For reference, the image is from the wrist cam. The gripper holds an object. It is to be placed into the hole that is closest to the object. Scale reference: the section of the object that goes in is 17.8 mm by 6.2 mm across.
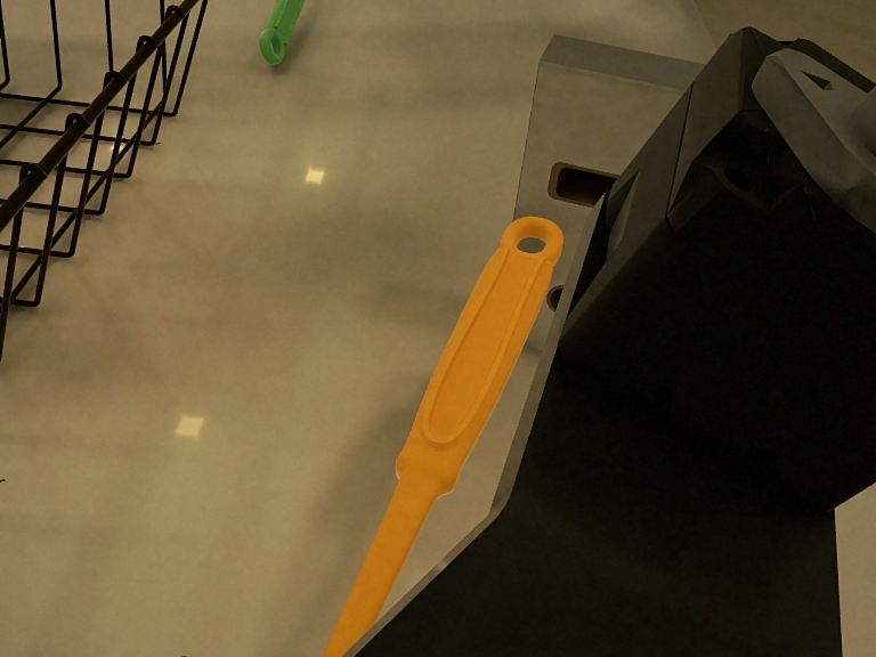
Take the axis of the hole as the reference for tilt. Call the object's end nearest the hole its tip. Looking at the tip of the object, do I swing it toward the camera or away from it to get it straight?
Away

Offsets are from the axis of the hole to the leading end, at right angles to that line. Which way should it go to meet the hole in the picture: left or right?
Right

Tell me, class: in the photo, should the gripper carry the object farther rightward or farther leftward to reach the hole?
It should carry it farther rightward.

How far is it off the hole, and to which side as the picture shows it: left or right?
10.9 mm to the left

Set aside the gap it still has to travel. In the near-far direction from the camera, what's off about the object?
It's too far from the camera.

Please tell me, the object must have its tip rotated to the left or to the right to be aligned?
To the left.

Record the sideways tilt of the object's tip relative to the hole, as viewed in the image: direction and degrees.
Right, 1.8°

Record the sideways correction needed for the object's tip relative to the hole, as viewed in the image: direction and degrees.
Left, 1.8°
